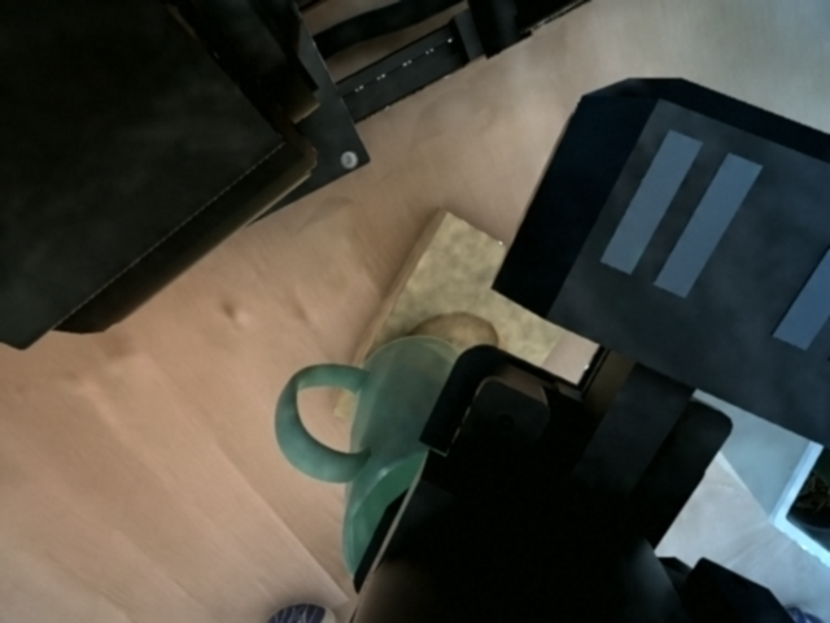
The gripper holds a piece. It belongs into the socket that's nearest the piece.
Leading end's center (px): [414, 388]
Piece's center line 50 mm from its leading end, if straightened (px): [430, 443]
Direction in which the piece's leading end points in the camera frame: [-0.16, -0.36, 0.92]
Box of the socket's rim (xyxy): [390, 311, 508, 418]

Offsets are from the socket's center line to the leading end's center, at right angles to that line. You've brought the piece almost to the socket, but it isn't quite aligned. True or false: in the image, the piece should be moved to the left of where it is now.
False
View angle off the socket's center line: 31°
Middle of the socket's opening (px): [451, 367]
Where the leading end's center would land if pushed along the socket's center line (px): [412, 380]
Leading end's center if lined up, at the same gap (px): [454, 375]
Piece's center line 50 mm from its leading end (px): [431, 444]
